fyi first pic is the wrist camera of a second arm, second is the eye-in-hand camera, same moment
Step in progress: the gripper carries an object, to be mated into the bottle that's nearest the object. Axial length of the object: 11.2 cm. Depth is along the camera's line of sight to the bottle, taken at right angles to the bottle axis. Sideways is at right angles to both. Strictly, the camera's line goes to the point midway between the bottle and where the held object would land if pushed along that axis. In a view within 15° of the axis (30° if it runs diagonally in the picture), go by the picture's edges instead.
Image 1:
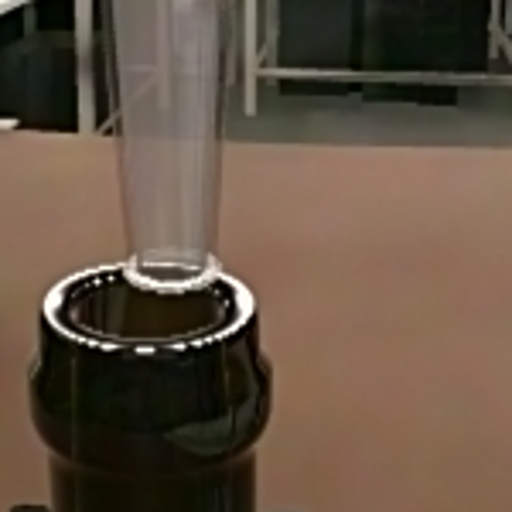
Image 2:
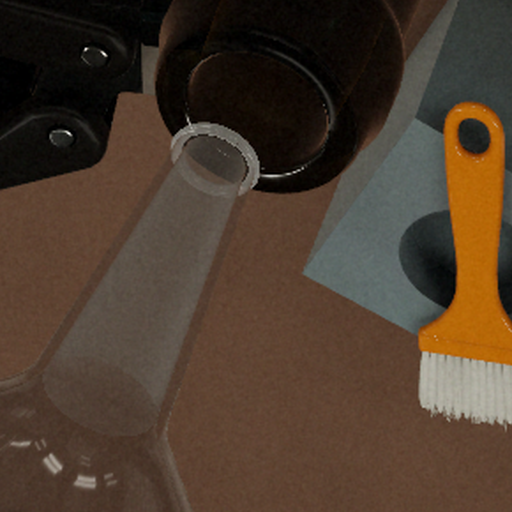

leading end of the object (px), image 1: (172, 275)
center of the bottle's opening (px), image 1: (148, 303)
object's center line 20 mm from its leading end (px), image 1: (168, 122)
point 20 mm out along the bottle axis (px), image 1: (144, 157)
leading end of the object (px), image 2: (217, 156)
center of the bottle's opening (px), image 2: (254, 115)
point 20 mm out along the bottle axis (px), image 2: (206, 218)
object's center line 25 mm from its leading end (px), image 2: (151, 289)
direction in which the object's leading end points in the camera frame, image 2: [0.26, -0.74, 0.62]
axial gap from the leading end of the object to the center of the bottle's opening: 5.5 mm
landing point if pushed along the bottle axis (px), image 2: (230, 129)
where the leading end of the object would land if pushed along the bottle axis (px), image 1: (173, 314)
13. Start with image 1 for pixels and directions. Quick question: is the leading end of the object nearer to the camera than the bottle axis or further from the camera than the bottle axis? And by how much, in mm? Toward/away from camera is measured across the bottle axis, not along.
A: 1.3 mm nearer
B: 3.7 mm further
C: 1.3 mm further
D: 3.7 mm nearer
D
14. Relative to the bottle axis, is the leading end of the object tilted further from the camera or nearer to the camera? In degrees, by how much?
0 deg
